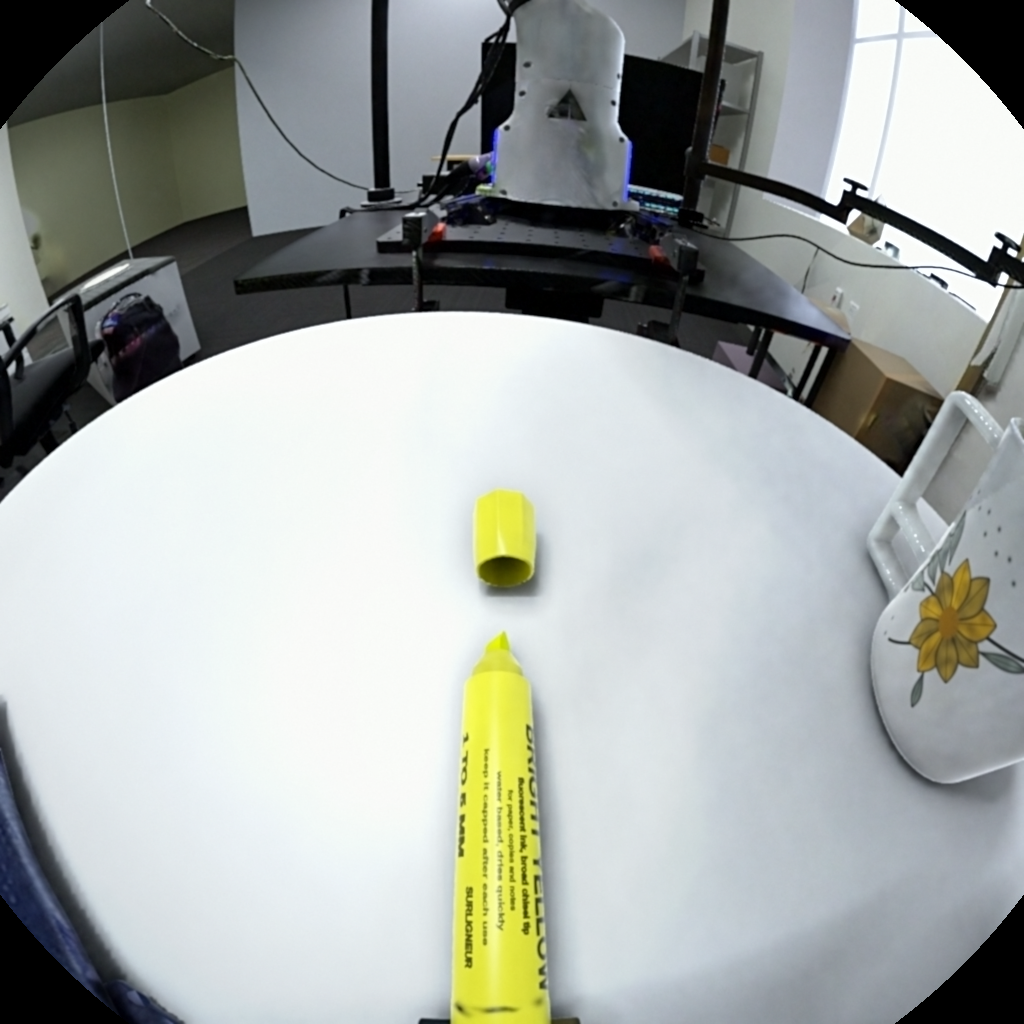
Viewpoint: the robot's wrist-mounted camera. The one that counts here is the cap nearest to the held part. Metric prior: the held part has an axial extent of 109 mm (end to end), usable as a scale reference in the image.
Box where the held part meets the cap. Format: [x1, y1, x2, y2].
[380, 500, 640, 760]
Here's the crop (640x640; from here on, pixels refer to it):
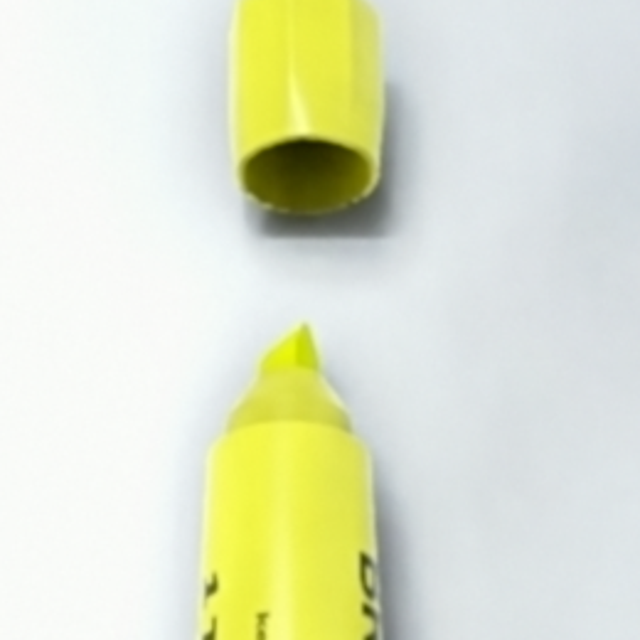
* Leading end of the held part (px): (293, 329)
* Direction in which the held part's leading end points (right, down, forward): [-0.02, -0.63, 0.78]
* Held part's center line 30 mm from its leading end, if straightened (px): (297, 603)

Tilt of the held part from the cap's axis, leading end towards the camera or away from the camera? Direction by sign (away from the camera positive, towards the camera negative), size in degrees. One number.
9

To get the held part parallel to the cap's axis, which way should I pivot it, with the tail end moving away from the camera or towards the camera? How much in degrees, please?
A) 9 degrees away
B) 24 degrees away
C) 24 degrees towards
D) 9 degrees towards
A
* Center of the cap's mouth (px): (306, 176)

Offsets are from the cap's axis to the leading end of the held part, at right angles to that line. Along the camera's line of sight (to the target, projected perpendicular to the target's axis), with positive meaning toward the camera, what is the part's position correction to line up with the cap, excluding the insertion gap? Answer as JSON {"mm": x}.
{"mm": 4.4}

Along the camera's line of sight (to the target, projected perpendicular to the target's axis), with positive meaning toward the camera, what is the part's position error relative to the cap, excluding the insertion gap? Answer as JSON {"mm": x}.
{"mm": -4.4}
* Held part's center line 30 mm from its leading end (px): (293, 590)
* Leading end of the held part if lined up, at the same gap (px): (309, 310)
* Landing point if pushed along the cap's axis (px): (291, 198)
